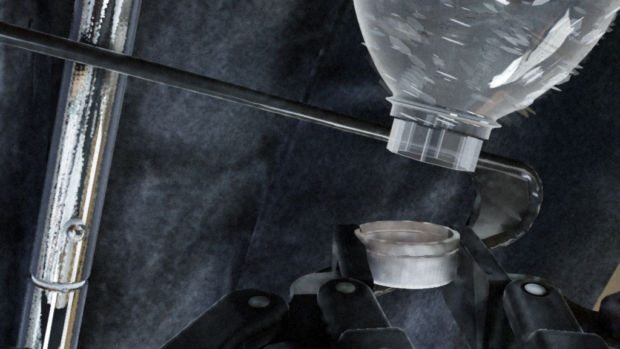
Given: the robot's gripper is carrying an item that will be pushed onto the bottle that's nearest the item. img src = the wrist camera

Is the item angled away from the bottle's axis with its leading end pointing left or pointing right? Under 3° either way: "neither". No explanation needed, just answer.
left
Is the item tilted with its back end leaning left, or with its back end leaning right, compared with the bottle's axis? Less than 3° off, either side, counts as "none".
right
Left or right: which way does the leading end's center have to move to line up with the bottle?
right
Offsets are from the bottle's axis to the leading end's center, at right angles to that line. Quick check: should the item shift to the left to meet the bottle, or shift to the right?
It should shift to the right.
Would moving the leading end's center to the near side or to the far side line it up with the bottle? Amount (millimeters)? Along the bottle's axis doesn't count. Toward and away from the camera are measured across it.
Unclear from this view: somewhere between 11.0 mm to the near side and 3.0 mm to the far side. A closer look or another angle would help.
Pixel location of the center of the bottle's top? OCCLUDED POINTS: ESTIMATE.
x=429, y=159
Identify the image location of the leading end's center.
x=406, y=231
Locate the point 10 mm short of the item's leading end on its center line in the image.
x=404, y=266
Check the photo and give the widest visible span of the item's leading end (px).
106 px
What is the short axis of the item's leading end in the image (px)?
24 px
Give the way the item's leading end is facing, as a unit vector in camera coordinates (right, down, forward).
[0.01, -0.99, -0.13]
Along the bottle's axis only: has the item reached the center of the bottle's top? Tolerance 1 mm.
no
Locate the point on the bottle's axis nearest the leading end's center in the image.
x=408, y=235
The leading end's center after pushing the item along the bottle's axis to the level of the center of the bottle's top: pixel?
x=426, y=157
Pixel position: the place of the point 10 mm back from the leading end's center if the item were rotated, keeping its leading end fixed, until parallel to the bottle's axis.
x=396, y=265
